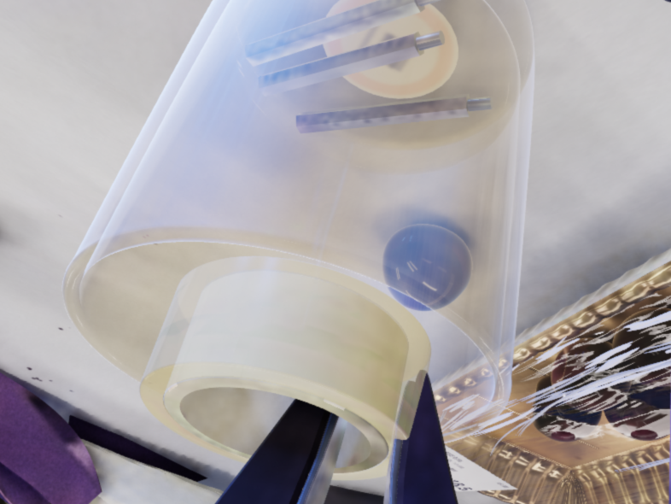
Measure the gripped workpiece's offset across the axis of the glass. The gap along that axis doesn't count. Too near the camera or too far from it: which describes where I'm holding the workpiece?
Too near the camera.
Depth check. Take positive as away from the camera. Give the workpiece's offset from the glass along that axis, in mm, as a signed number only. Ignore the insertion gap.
-16.8
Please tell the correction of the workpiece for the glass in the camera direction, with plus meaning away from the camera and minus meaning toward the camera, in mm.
+16.8 mm
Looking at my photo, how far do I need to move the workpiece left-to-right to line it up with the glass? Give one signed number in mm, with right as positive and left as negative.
-1.4 mm
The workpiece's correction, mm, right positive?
-1.4 mm
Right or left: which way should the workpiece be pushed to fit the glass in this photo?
It should be pushed to the left.
